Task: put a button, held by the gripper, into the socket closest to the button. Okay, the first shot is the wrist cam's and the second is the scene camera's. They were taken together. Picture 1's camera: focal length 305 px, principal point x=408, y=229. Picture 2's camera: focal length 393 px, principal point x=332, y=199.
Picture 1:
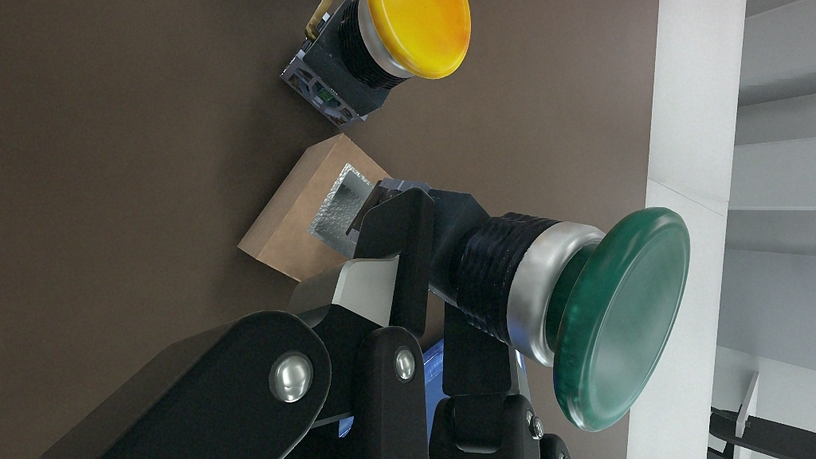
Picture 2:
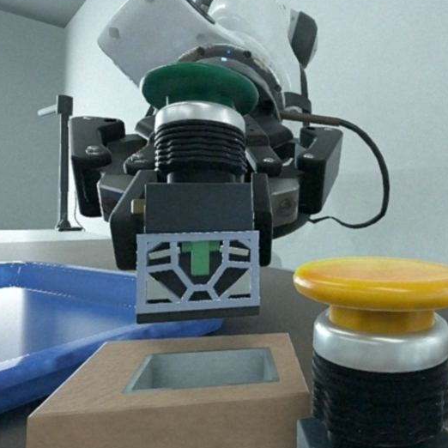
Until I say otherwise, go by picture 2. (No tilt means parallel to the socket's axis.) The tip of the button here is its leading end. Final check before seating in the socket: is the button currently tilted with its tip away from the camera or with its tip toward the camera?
It is tilted with its tip 8° toward the camera.
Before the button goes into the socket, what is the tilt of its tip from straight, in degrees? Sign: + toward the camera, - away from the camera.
+8°
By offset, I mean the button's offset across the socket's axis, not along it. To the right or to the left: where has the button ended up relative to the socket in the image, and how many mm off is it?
To the left, 2.1 mm
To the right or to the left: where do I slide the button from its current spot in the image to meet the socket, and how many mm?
To the right, 2.1 mm
